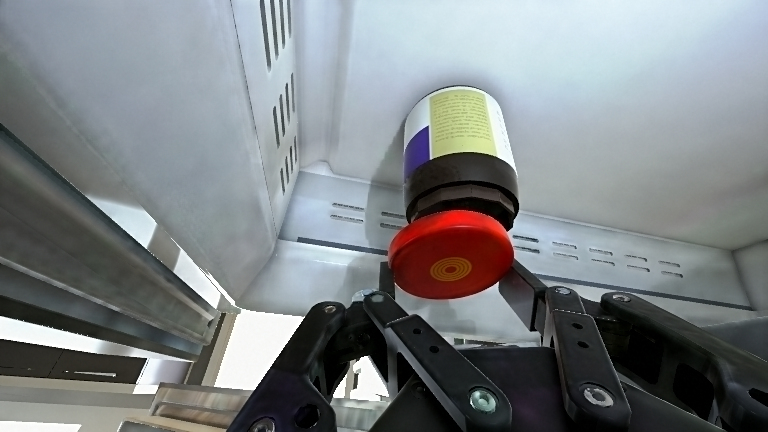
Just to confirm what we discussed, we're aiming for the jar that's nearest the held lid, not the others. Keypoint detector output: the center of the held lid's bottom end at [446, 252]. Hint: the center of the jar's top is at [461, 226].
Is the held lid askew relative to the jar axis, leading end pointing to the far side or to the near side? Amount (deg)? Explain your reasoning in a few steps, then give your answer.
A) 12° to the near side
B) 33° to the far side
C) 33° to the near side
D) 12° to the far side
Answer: If it were straight, the held lid would be seen about 65° from end-on
It's seen about 53° from end-on
Its rear end leans 65 - 53 = 12° to the near side, so its leading end points to the far side
So: D

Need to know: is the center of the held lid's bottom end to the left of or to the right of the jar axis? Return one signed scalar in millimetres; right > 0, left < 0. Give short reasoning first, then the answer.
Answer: Leading end at [446, 252], jar at [461, 226]
Gap along the axis ≈ 17.4 mm
Pushed straight on, it lands at [445, 225]
Its miss has a component of 15.7 px left
Scale that way ≈ 1.79 px/mm
Offset = 15.7 / 1.79 = 8.8 mm
So: -8.8

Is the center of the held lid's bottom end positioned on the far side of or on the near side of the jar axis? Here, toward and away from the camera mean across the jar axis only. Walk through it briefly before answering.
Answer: Leading end at [446, 252], jar at [461, 226]
Gap along the axis ≈ 17.4 mm
Pushed straight on, it lands at [445, 225]
Its miss has a component of 2.2 px to the near side
Scale that way ≈ 0.88 px/mm
Offset = 2.2 / 0.88 = 2.5 mm
So: near side

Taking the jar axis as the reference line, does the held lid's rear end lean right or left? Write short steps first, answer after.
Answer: Leading end at [446, 252]
10 mm back along its center line: [450, 268]
If it were straight, that would be at [447, 270]
The difference has a component of 2.7 px right
At about 1.97 px/mm, that's 2.7 / 1.97 = 1.4 mm
Its rear end leans asin(1.4 / 10) = 8° that way, so its leading end points left
So: right

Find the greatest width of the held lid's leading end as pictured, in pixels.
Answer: 121 px

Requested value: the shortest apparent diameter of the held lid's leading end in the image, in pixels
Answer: 73 px

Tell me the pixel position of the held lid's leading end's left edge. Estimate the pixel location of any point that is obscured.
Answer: [389, 261]

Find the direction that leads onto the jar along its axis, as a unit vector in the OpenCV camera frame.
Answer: [0.07, -0.84, 0.53]

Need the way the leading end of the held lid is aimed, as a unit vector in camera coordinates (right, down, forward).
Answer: [-0.02, -0.70, 0.72]
